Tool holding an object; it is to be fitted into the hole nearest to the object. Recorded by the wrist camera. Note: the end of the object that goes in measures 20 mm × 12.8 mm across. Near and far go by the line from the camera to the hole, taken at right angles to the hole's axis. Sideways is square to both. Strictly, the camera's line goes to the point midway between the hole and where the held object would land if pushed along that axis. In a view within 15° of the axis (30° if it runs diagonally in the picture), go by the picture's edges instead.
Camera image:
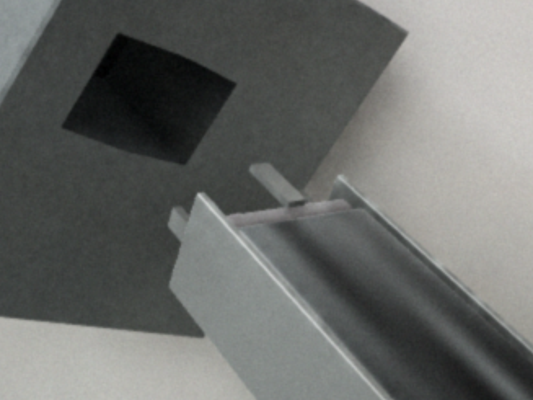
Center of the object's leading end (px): [238, 206]
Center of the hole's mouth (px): [154, 104]
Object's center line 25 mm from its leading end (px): [383, 361]
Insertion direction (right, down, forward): [-0.55, -0.51, 0.66]
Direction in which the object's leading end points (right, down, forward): [-0.55, -0.51, 0.66]
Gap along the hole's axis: 21.0 mm
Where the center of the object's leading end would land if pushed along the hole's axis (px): [147, 111]

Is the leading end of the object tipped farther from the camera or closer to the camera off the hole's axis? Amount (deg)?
0°

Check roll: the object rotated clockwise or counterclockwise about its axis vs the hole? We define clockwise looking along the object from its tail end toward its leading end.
Counterclockwise

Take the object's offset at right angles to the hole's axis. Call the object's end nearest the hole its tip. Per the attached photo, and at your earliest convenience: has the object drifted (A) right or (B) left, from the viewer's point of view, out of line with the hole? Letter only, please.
B

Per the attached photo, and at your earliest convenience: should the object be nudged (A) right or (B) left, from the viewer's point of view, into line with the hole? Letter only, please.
A
